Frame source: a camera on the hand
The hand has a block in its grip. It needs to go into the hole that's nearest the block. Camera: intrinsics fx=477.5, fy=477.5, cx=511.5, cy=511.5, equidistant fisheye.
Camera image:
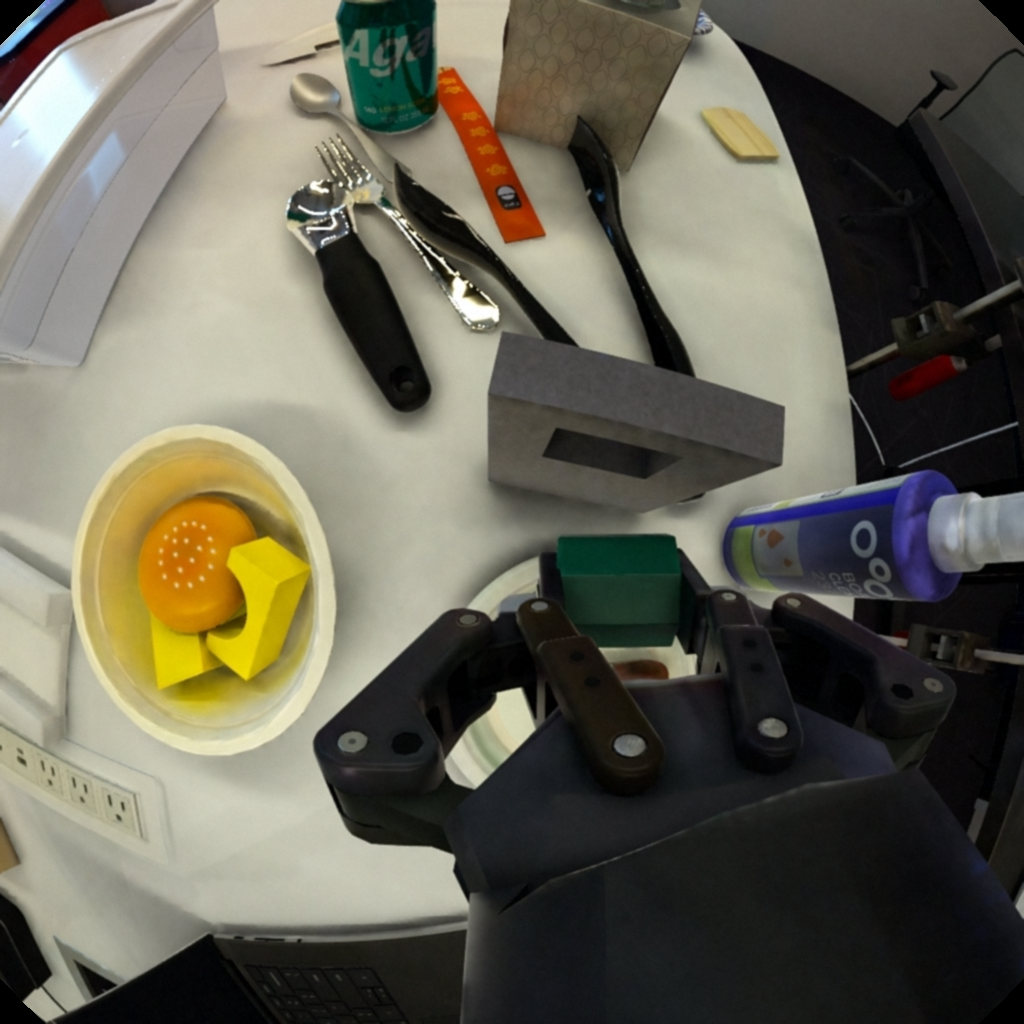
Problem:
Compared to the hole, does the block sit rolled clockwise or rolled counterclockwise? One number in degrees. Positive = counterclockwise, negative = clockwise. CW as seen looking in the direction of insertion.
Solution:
11
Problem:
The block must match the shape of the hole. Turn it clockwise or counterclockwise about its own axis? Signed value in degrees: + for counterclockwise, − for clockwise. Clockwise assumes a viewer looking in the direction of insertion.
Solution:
-11
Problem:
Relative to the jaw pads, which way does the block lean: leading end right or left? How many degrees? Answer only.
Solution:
Right, 1°
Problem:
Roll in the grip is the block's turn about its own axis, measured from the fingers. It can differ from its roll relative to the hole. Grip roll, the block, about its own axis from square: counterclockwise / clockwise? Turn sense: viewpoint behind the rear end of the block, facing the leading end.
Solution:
Counterclockwise
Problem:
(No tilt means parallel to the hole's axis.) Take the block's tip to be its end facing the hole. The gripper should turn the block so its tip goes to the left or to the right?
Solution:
So the tip goes to the right.
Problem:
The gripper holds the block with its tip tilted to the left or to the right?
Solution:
The tip is tilted to the left.
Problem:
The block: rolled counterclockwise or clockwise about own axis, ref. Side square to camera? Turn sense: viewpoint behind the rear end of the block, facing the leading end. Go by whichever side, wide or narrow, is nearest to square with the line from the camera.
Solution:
Clockwise
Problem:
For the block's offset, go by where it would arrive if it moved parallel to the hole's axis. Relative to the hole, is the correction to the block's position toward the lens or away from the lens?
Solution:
Toward the lens
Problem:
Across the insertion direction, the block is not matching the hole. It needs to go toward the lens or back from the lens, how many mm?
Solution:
Toward the lens, 10.0 mm.
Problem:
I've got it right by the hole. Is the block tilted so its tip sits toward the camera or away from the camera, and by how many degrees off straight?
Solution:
Tip toward the camera, 9°
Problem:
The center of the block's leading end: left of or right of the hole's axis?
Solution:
Right
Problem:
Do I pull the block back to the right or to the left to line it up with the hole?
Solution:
left
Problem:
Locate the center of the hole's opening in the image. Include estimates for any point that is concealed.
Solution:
[606, 456]
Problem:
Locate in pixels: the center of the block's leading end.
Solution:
[615, 535]
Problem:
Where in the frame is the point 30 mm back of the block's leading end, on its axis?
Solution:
[614, 619]
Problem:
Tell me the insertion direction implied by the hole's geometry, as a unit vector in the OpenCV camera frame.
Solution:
[0.19, -0.97, 0.12]
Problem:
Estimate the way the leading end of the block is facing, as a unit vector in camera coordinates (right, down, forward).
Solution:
[-0.01, -1.00, -0.01]
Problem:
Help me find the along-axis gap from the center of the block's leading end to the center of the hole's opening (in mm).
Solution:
24.6 mm
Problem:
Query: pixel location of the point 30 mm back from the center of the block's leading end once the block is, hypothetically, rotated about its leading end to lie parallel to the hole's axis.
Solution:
[599, 620]
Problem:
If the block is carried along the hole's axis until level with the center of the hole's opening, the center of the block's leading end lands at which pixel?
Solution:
[626, 467]
